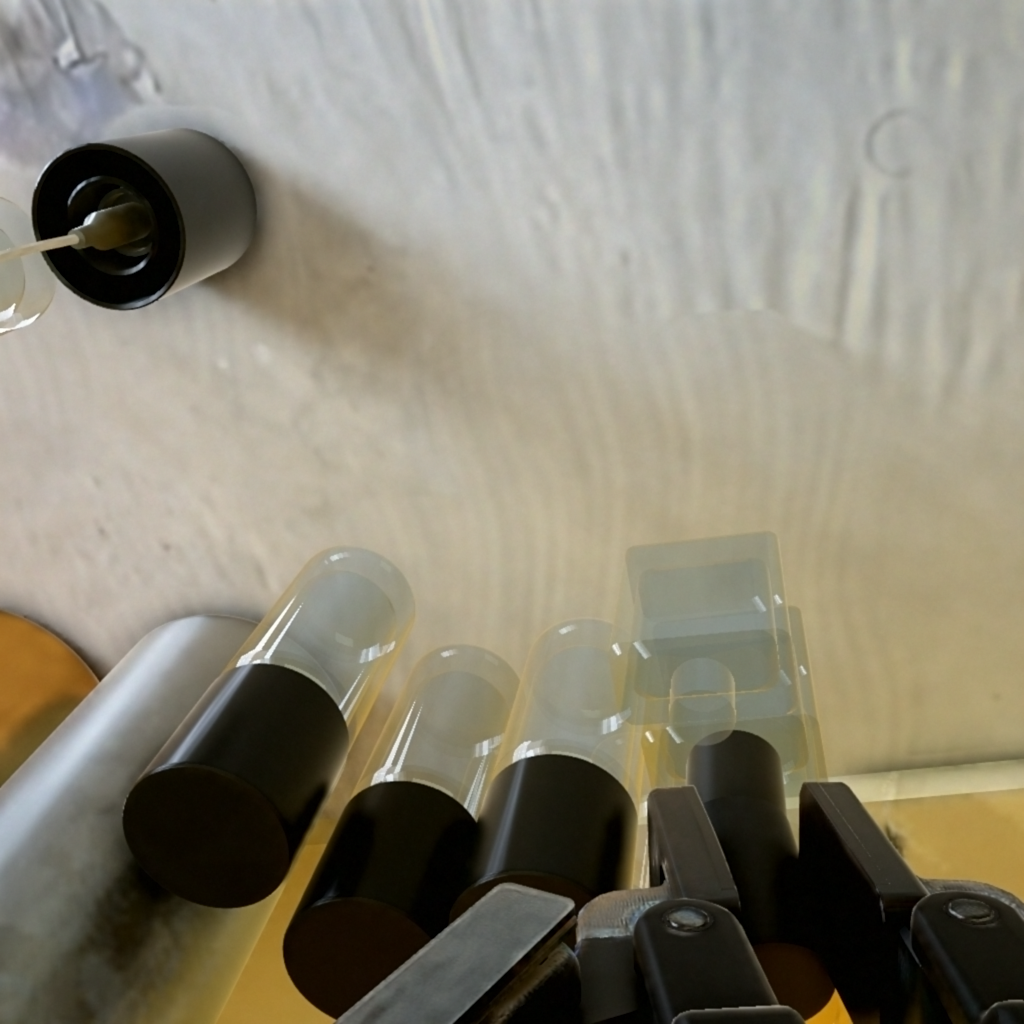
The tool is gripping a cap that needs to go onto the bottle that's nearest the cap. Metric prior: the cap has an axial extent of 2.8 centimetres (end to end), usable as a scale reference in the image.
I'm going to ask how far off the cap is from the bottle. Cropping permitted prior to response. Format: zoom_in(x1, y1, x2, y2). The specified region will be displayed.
zoom_in(490, 634, 880, 1024)
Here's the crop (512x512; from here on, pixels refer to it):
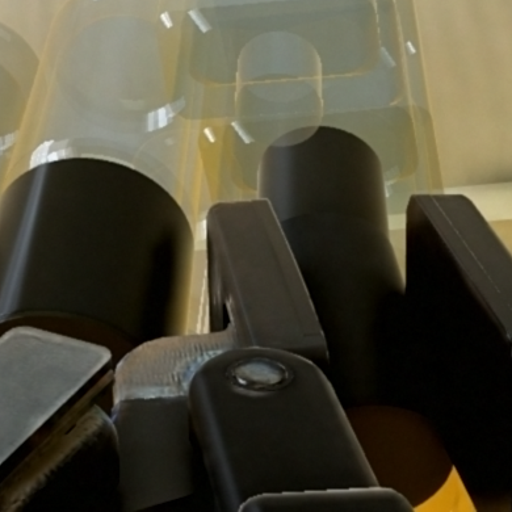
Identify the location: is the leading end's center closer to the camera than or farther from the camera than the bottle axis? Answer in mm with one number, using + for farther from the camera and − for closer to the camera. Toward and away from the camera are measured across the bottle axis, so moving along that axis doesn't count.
0.7
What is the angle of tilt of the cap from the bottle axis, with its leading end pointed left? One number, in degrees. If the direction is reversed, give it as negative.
10
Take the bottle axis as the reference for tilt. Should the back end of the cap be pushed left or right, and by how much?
Left, 10°
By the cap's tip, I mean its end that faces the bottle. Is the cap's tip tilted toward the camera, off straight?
Yes.
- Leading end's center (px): (317, 270)
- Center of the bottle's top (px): (278, 110)
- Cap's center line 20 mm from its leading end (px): (351, 407)
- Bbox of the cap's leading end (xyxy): [238, 212, 395, 326]
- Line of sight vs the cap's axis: 47°
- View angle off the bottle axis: 34°
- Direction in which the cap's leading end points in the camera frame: [-0.01, -0.49, 0.87]
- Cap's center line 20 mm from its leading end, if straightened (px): (319, 392)
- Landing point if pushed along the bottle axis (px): (313, 115)
